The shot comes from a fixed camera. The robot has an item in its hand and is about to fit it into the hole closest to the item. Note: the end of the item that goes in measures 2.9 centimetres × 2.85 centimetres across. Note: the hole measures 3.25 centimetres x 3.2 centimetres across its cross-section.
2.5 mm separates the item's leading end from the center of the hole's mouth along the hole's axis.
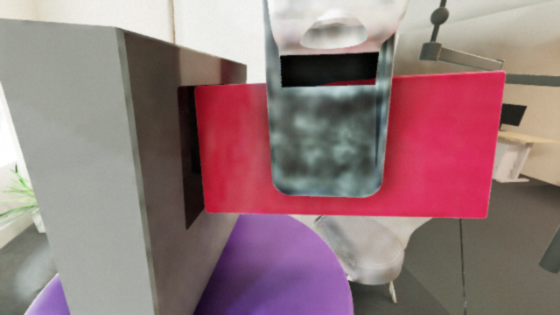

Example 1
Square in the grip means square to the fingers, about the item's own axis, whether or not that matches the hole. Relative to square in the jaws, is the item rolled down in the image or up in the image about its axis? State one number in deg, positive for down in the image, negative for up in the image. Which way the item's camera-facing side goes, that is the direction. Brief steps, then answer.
Across its leading end, its midline runs from (218, 92) to (226, 193)
Square in the fingers, that would run from (216, 92) to (228, 191)
So it's rolled about 6° up in the image
So: -6
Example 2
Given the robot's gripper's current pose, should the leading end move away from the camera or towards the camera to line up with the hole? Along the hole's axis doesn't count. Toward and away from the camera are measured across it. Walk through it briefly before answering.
Leading end at (222, 145), hole at (211, 145)
Gap along the axis ≈ 2.5 mm
Pushed straight in, it lands at (214, 144)
Its miss has a component of 2.5 px away from the camera
Scale that way ≈ 1.3 px/mm
Offset = 2.5 / 1.3 = 1.9 mm
So: towards
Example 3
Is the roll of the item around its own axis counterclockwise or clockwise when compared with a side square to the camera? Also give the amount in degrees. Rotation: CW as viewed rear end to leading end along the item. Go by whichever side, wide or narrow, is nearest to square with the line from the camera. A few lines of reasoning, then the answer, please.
Across its leading end, its midline runs from (218, 92) to (226, 193)
Square to the camera, that would run from (221, 93) to (224, 195)
So it's rolled about 7° counterclockwise
So: counterclockwise, 7°
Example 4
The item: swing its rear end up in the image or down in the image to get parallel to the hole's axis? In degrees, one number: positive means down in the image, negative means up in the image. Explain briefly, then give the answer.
Leading end at (222, 145)
50 mm back along its center line: (412, 142)
If it were straight, that would be at (405, 164)
The difference has a component of 22.0 px up in the image
At about 3.85 px/mm, that's 22.0 / 3.85 = 5.7 mm
Its rear end leans asin(5.7 / 50) = 7° that way, so its leading end points down in the image
So: +7
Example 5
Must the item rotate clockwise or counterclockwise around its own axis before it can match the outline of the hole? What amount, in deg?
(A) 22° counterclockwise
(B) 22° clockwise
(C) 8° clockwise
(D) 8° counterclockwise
D
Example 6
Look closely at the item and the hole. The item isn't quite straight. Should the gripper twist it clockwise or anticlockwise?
anticlockwise
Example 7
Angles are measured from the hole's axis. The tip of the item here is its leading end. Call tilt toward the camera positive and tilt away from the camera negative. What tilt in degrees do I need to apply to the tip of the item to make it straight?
+4°
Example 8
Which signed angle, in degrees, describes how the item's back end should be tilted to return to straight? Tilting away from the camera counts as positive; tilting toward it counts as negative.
+4°
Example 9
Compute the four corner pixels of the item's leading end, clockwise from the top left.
(192, 85), (235, 97), (240, 180), (204, 214)
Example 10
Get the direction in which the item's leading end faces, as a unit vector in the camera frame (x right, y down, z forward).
[-0.99, 0.01, 0.13]
